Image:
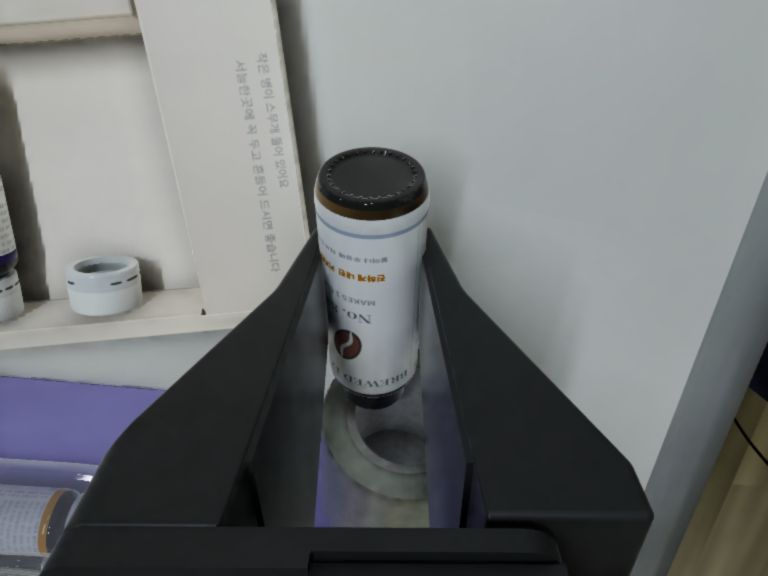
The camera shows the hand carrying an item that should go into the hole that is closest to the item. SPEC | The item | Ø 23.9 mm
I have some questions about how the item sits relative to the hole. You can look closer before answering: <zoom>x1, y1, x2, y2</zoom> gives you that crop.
<zoom>120, 80, 570, 530</zoom>
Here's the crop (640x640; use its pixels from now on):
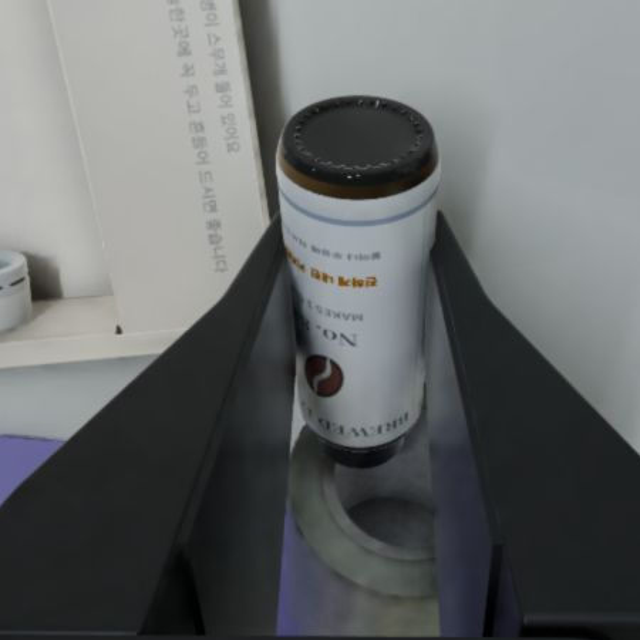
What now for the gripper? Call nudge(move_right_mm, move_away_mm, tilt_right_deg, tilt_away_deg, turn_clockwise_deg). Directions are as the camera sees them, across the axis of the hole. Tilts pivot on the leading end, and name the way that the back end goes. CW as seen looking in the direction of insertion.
nudge(10.8, -4.9, 5, -5, 0)
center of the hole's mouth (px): (406, 477)
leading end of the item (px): (361, 431)
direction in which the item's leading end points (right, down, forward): [-0.01, 0.73, 0.69]
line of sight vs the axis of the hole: 28°
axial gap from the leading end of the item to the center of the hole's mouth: 6.0 mm
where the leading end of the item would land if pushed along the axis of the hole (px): (359, 446)
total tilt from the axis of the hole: 7°
